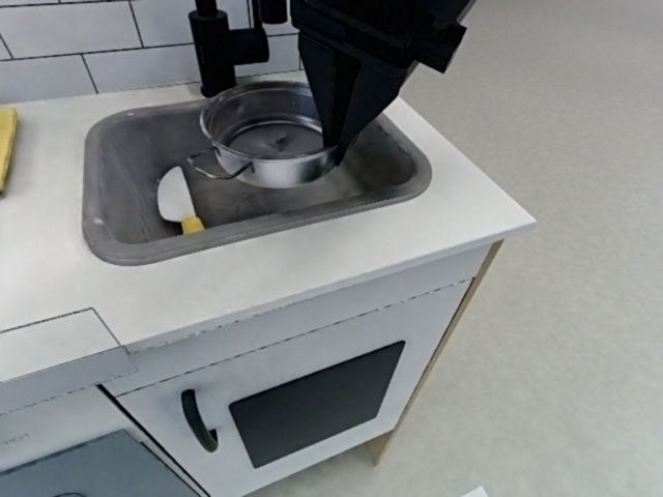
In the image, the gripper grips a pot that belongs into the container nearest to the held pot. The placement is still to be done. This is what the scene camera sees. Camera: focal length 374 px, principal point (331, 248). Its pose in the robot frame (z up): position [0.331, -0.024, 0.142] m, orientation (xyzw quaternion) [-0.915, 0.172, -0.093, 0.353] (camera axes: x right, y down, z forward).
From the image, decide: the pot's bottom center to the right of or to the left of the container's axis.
Right

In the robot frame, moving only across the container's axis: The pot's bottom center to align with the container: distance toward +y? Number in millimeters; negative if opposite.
33

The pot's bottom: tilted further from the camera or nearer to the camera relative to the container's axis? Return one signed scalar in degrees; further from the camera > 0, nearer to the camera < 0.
1

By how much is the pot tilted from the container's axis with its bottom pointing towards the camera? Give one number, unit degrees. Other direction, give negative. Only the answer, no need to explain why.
-1

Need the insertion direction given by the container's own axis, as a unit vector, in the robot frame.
[0.00, 0.00, -1.00]

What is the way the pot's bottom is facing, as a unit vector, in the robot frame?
[0.00, 0.01, -1.00]

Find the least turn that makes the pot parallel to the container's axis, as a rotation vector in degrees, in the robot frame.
[-1, 0, 0]

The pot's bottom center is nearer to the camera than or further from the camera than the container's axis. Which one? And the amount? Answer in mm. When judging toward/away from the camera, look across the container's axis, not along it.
Nearer, 30 mm
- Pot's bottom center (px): (280, 153)
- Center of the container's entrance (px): (256, 144)
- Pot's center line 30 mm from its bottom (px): (278, 113)
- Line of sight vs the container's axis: 58 degrees
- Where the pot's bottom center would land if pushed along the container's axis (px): (281, 165)
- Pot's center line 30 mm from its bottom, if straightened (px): (278, 113)
